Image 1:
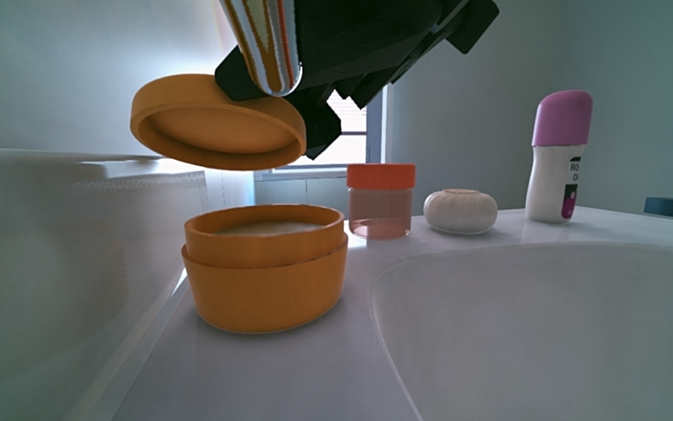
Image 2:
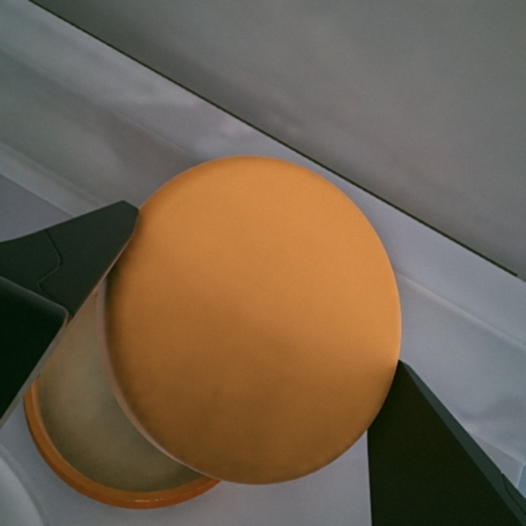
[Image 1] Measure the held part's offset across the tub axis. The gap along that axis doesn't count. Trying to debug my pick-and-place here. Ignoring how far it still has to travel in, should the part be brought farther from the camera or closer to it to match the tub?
Closer
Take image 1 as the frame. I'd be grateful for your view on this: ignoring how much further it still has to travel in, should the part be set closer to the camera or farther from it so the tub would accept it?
closer
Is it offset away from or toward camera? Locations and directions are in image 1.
Away
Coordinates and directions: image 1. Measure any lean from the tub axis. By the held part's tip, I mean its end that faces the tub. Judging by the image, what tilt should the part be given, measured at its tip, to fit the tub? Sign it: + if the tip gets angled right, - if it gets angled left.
4°
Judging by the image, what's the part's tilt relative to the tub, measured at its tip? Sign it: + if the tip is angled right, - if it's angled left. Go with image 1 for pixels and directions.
-4°
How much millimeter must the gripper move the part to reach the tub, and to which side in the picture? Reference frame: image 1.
16.1 mm to the right
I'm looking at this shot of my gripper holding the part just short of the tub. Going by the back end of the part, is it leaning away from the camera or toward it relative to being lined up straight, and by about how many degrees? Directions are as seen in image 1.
Away from the camera, 20°
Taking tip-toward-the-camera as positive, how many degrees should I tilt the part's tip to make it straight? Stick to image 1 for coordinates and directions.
-20 degrees
